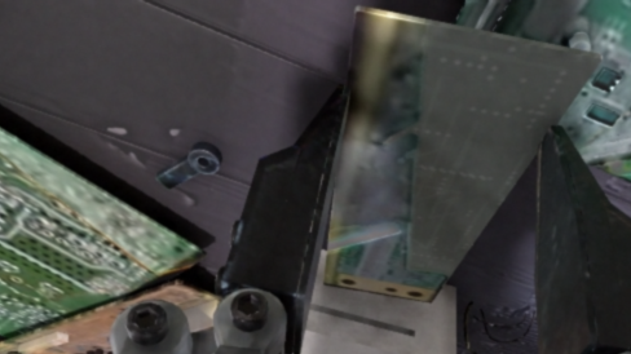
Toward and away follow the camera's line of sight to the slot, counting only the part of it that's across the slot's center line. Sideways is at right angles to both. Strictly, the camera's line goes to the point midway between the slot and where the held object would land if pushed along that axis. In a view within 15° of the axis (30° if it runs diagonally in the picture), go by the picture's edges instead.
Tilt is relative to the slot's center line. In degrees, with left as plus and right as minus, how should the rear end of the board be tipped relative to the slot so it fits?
-3°

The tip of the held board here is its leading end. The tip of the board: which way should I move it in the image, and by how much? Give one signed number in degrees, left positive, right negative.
3°

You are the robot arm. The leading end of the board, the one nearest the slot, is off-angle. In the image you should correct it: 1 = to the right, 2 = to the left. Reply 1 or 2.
2

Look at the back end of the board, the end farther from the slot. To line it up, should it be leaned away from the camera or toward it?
Away

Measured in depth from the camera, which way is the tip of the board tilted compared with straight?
Away from the camera

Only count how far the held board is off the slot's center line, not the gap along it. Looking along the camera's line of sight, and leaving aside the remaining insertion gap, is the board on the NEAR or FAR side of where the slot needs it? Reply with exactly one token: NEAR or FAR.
FAR

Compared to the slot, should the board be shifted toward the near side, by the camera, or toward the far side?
Toward the near side, 4.9 mm.
